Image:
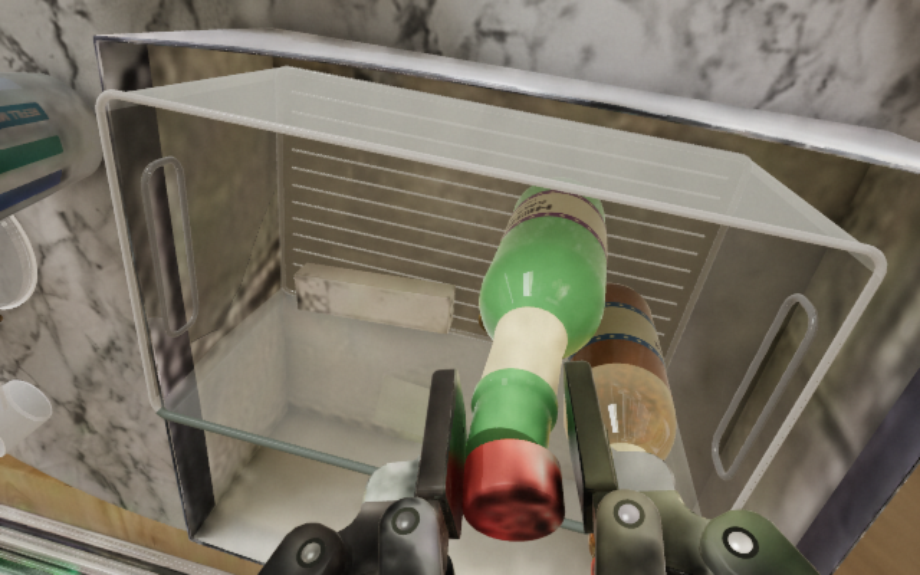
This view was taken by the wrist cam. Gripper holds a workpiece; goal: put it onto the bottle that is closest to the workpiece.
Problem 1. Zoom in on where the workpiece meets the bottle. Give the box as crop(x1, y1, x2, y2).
crop(440, 390, 600, 550)
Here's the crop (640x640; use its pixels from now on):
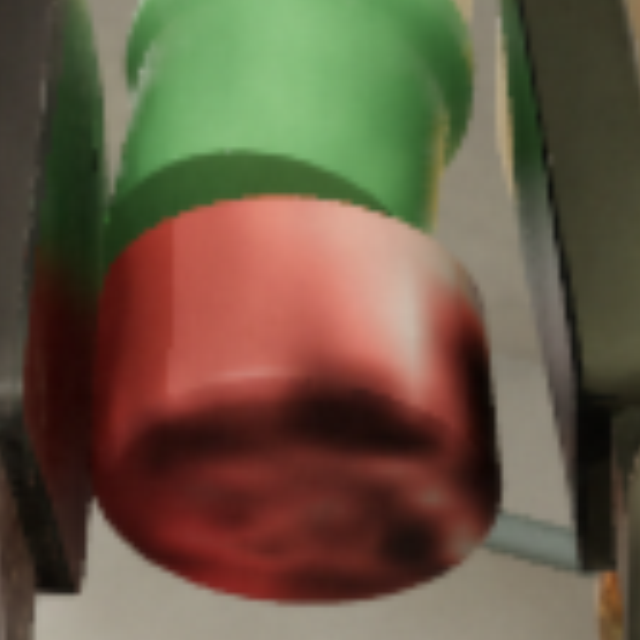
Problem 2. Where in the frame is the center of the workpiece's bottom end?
(291, 315)
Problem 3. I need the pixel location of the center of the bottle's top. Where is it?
(261, 276)
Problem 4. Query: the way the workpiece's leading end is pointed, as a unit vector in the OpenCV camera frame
[0.09, -0.60, 0.80]
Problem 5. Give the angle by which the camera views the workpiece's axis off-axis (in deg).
55.6
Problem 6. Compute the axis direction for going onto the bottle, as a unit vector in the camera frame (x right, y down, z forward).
[0.20, -0.46, 0.87]
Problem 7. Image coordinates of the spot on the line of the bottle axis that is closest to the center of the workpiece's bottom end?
(256, 306)
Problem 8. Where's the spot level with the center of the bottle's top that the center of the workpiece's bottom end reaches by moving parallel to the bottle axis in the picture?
(295, 285)
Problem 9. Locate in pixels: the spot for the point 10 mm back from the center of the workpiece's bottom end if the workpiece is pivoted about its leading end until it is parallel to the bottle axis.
(272, 441)
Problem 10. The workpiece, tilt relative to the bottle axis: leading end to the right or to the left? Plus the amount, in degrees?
6.9 degrees left
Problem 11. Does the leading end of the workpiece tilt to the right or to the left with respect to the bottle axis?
left
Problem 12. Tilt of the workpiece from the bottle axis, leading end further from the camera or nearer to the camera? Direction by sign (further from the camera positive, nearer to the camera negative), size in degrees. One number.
-8.5
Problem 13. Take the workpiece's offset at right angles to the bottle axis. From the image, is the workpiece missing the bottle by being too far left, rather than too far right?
No
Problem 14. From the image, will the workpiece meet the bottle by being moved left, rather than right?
Yes
